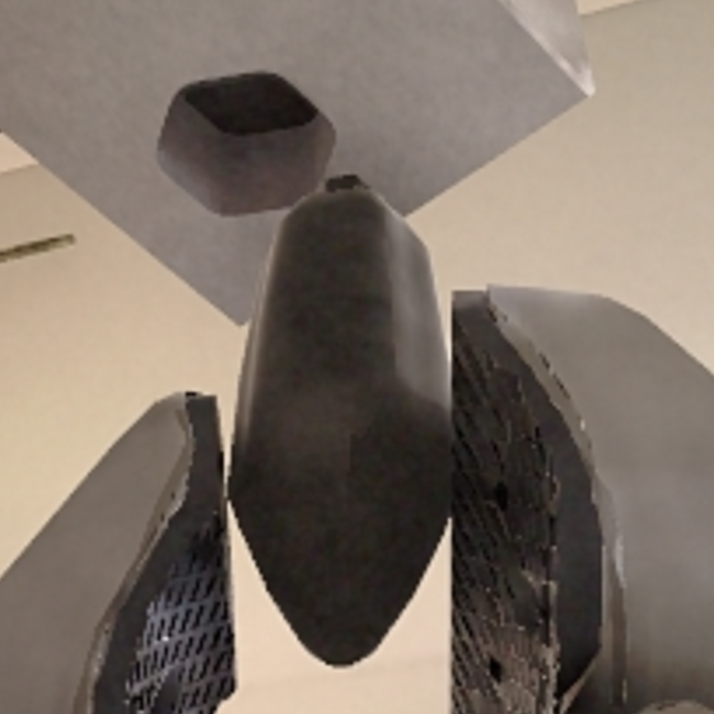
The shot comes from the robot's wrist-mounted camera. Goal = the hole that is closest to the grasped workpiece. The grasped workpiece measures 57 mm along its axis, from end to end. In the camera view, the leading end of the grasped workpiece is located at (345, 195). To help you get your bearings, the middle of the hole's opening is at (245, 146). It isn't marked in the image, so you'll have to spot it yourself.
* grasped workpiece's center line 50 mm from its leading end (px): (342, 579)
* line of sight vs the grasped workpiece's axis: 37 deg
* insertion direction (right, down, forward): [0.04, -0.61, 0.79]
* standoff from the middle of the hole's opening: 4.3 mm
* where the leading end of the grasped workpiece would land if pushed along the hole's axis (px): (346, 170)
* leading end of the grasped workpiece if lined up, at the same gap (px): (242, 170)
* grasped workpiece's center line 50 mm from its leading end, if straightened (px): (338, 585)
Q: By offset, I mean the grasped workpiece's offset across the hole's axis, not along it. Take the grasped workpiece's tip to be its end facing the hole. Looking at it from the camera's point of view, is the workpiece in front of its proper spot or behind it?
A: behind
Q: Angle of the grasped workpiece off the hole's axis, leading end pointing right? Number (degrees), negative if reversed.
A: 0
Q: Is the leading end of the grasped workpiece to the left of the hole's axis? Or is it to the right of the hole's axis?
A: right
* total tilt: 1 deg
